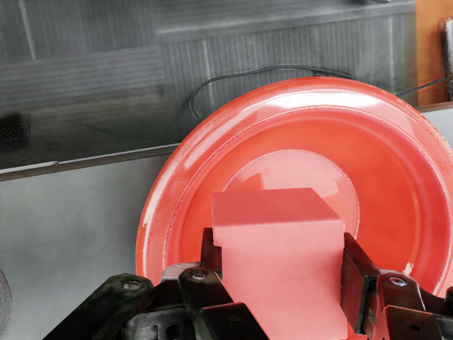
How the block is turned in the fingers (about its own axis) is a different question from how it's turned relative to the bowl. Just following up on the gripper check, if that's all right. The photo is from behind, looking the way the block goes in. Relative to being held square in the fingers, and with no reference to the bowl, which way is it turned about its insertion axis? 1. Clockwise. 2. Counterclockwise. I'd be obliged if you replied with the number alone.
2
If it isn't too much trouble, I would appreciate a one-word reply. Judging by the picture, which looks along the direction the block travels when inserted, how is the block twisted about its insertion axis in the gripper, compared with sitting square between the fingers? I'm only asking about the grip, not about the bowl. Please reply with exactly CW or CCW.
CCW
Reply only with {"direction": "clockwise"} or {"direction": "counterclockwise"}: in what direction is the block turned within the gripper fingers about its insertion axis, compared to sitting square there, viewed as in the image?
{"direction": "counterclockwise"}
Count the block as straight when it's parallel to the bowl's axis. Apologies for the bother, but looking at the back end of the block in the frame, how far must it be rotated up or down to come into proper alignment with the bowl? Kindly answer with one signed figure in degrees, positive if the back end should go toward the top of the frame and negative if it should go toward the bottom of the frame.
-4°
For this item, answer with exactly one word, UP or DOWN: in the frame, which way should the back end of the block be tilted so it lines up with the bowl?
DOWN
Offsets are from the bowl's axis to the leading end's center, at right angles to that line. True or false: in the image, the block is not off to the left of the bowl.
False
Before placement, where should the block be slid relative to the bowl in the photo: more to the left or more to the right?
It should be slid more to the right.
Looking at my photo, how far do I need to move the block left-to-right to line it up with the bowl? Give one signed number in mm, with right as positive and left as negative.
+28.2 mm
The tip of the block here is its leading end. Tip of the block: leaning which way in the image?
Right
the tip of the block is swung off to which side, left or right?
right
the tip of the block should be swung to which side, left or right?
left
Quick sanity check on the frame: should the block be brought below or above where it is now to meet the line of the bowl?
Below
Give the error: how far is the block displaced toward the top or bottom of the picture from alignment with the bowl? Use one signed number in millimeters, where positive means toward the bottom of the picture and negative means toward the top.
-15.7 mm
